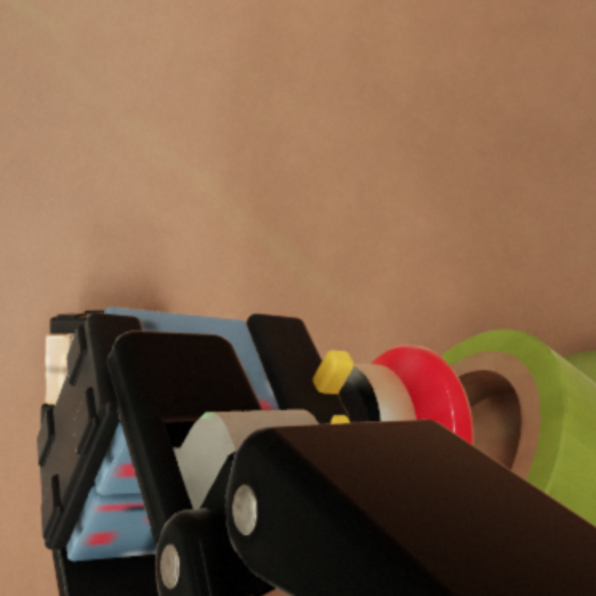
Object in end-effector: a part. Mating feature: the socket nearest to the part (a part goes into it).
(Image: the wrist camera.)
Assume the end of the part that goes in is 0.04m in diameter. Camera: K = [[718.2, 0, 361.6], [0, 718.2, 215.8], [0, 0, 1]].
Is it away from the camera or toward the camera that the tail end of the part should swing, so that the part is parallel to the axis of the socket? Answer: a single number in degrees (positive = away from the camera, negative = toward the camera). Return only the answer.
11
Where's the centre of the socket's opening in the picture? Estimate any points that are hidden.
(451, 451)
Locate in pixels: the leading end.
(422, 432)
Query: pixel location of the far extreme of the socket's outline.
(410, 424)
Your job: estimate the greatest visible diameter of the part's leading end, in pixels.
166 px
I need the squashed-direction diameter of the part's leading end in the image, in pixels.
102 px
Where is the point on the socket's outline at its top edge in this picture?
(496, 372)
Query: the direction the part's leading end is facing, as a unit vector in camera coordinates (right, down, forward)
[0.82, 0.17, 0.55]
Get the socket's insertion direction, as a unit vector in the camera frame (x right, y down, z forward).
[0.75, 0.57, 0.33]
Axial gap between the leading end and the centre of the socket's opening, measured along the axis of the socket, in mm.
9.3 mm
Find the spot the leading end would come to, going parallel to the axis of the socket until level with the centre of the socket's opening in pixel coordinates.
(450, 450)
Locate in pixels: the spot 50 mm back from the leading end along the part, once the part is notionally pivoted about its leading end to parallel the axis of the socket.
(254, 322)
